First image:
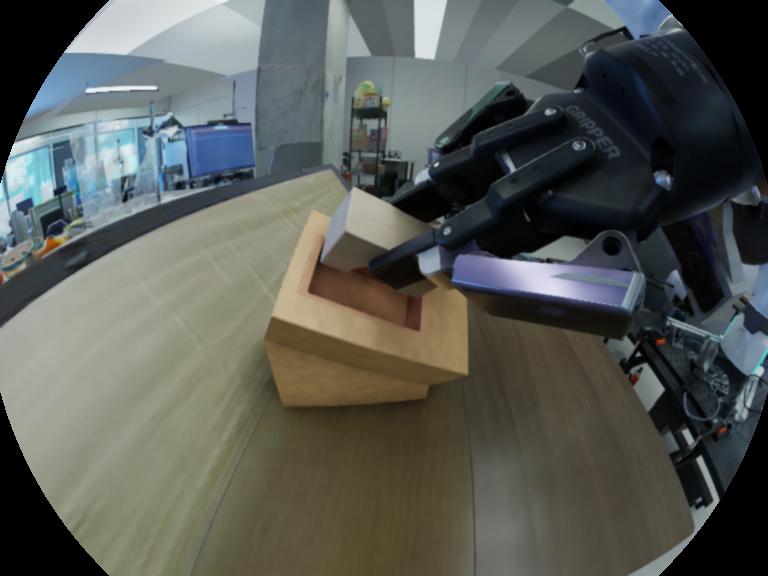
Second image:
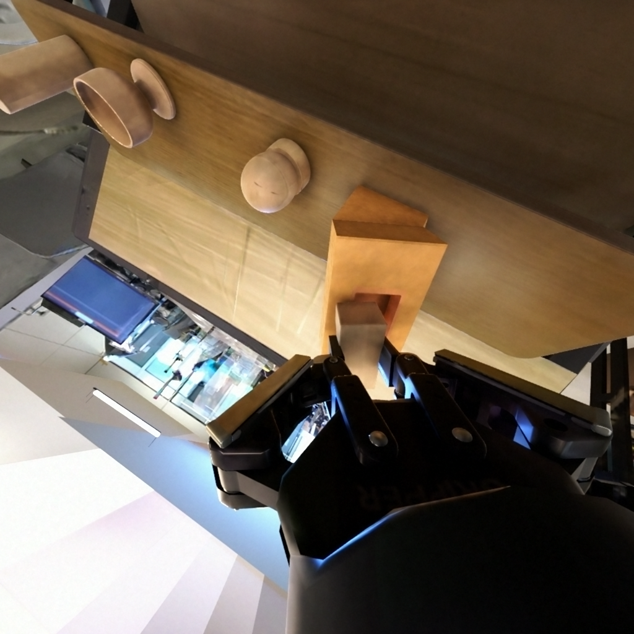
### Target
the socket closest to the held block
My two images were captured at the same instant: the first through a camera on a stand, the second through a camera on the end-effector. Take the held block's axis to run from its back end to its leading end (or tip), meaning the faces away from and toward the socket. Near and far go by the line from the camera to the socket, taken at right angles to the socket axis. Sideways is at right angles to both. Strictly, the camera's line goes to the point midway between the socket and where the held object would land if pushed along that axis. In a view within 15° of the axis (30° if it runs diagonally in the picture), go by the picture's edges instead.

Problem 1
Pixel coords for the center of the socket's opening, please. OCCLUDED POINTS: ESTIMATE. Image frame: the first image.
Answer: (372, 286)
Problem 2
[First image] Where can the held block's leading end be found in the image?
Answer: (374, 260)
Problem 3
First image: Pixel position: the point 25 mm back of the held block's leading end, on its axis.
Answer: (401, 236)
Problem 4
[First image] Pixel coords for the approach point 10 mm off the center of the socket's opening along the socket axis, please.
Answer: (380, 278)
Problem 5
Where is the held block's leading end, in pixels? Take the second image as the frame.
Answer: (352, 335)
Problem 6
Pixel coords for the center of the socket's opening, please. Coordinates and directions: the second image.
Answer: (368, 328)
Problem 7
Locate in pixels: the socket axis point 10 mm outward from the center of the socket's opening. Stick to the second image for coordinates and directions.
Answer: (371, 337)
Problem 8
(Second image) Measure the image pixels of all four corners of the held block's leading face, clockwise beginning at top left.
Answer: (335, 302), (376, 301), (366, 362), (333, 363)
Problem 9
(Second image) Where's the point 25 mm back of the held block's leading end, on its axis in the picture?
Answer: (358, 357)
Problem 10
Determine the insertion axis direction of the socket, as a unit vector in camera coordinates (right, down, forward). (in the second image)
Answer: [-0.01, -0.61, 0.79]
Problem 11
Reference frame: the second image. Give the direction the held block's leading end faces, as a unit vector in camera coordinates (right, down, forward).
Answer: [-0.03, -0.54, 0.84]
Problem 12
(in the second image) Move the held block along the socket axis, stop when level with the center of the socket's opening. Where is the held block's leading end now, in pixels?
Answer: (351, 330)
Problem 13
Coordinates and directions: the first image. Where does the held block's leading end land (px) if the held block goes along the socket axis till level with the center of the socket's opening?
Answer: (370, 265)
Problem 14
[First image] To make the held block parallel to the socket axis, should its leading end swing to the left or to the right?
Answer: Right
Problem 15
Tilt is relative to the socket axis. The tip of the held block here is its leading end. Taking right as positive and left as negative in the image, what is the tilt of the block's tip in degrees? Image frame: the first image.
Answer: -4°
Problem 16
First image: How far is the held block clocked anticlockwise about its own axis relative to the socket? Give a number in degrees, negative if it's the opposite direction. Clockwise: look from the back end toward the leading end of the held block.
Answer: 5
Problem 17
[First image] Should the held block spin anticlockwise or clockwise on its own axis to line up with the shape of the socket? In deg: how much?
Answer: Clockwise, 5°
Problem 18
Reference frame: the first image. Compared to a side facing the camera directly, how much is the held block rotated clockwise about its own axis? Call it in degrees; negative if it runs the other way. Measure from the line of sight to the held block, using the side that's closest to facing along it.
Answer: -34
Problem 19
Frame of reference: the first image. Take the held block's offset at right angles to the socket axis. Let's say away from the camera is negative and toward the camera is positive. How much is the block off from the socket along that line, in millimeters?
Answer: -10.4 mm
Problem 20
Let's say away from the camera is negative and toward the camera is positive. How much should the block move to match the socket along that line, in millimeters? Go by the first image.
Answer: +10.4 mm
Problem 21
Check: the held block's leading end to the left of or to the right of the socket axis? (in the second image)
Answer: Left
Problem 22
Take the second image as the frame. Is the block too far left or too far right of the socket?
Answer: left
